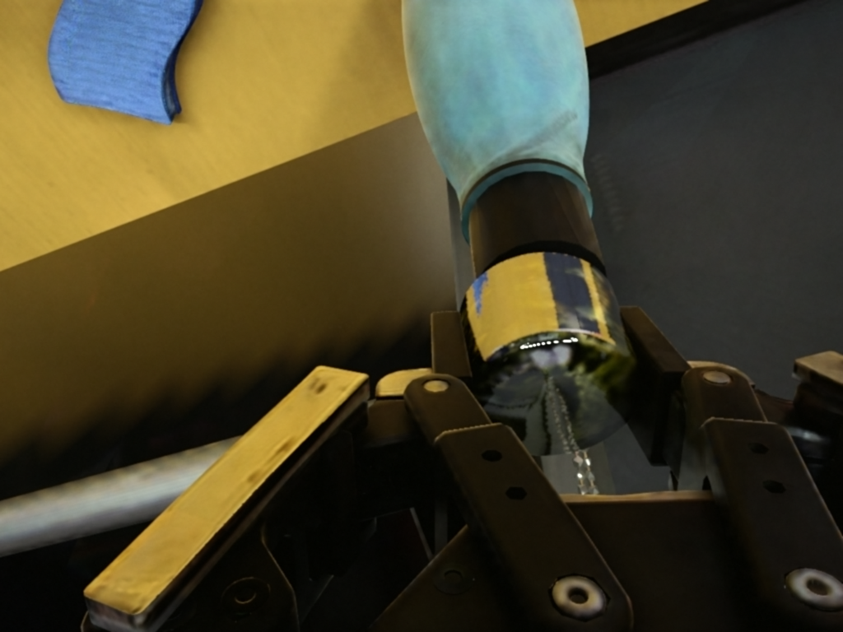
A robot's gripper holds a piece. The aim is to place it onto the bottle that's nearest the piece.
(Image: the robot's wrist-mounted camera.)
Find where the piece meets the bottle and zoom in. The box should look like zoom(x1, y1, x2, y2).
zoom(390, 210, 660, 480)
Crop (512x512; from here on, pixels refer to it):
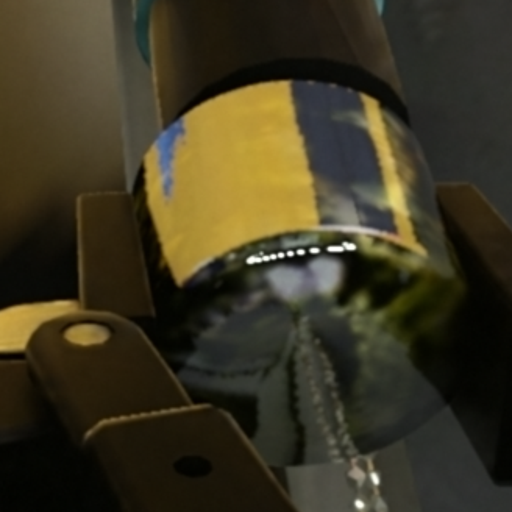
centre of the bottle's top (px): (286, 152)
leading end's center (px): (277, 199)
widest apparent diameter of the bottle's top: 251 px
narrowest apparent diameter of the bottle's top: 171 px
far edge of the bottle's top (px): (301, 231)
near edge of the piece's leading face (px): (253, 82)
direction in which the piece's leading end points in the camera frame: [0.01, -0.65, 0.76]
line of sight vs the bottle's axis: 46 deg
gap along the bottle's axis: 8 mm
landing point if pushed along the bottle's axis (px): (269, 156)
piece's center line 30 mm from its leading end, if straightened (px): (313, 388)
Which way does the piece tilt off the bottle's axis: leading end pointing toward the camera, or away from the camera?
away
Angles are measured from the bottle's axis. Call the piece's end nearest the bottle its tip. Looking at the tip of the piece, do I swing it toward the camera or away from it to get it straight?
Toward
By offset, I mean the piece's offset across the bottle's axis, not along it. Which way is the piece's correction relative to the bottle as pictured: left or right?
Right
